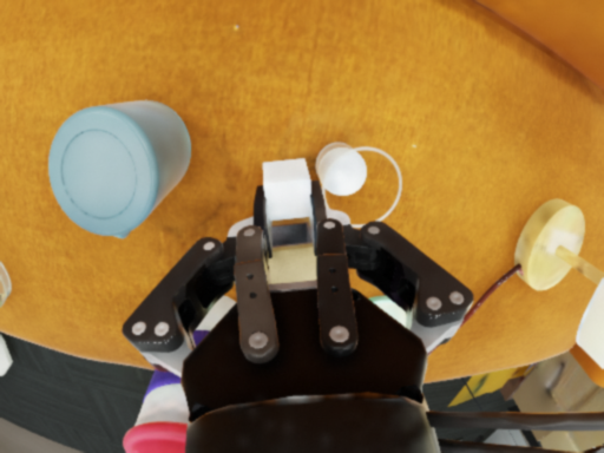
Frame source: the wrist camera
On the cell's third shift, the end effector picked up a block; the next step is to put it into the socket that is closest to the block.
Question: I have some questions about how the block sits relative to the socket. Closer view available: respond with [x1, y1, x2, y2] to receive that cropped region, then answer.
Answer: [220, 130, 350, 260]
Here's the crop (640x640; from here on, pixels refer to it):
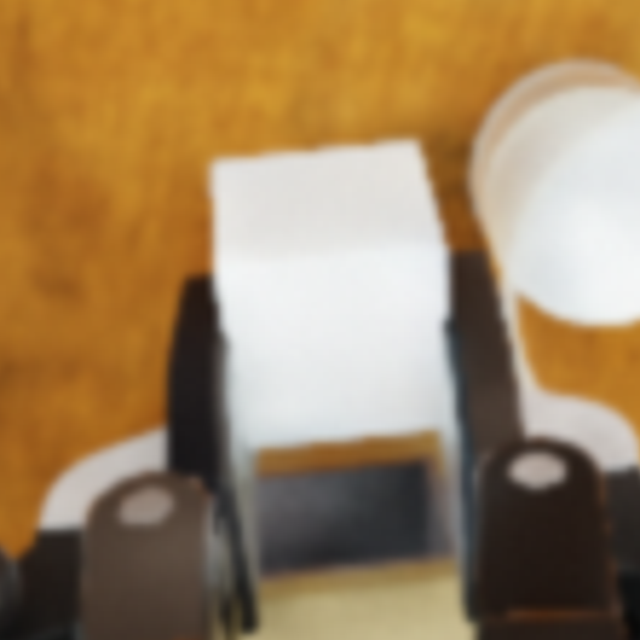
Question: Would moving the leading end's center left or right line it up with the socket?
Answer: left
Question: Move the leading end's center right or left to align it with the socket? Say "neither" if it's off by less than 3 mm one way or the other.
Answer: neither
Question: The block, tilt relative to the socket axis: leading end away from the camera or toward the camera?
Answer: away
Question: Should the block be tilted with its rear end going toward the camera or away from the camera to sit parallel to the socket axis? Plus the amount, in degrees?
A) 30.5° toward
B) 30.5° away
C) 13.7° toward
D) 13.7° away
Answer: D
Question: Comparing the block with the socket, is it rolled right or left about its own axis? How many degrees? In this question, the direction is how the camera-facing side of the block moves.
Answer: left, 1.2°
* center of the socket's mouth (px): [336, 515]
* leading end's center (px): [337, 378]
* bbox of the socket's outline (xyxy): [233, 460, 452, 577]
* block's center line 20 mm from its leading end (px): [324, 233]
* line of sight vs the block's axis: 53.9°
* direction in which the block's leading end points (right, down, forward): [0.04, 0.77, 0.64]
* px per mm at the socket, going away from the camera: 3.7
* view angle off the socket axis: 62.4°
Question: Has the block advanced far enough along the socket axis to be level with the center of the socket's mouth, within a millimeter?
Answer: no
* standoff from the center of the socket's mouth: 20 mm
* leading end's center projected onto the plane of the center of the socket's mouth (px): [350, 528]
